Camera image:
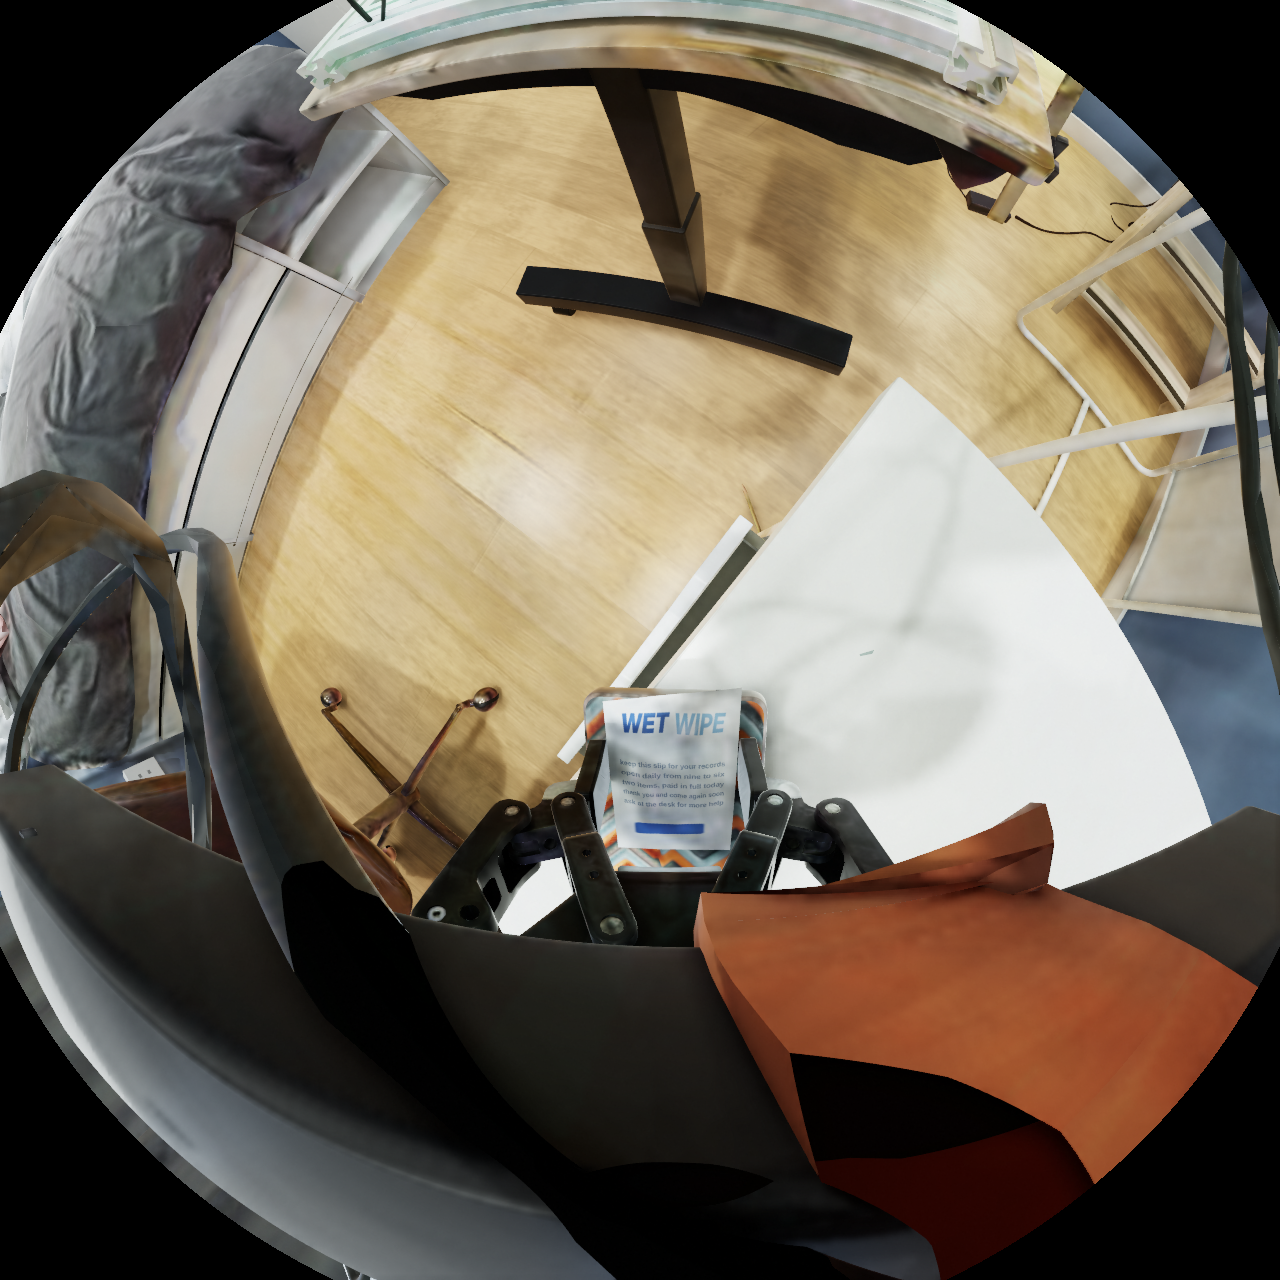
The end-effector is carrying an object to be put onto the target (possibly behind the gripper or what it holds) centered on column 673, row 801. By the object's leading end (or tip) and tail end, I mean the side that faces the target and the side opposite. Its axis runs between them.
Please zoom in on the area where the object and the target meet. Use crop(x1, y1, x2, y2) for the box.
crop(470, 520, 880, 930)
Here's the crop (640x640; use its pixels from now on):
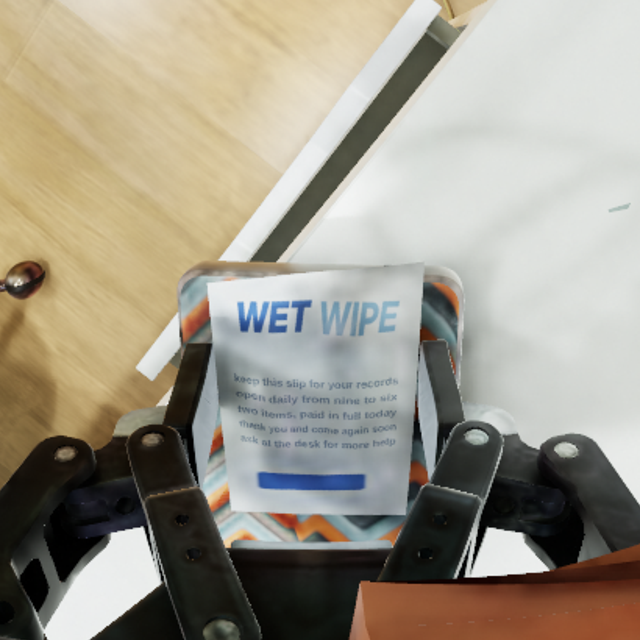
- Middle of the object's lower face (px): (316, 405)
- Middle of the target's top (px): (317, 439)
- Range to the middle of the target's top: 22.9 cm
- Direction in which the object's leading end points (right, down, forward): [0.11, -0.37, 0.92]
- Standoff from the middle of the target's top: 10.1 mm
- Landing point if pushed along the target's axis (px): (321, 389)

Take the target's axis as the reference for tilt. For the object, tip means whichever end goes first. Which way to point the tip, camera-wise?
Away from the camera.

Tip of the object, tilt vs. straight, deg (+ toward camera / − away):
9.2°

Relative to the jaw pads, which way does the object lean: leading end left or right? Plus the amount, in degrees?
Unclear from this view: somewhere between 3.0° left and 31.0° right. A closer look or another angle would help.

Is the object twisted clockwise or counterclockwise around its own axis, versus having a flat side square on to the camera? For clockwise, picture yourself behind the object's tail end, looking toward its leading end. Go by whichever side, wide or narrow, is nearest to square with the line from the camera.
Counterclockwise

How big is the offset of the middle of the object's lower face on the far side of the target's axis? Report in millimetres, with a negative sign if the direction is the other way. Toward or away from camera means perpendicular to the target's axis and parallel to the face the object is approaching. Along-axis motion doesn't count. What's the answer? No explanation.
-16.7

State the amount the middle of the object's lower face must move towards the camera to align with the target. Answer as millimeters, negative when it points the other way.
-16.7

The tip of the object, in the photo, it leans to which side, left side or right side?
left

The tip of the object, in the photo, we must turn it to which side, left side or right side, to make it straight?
right
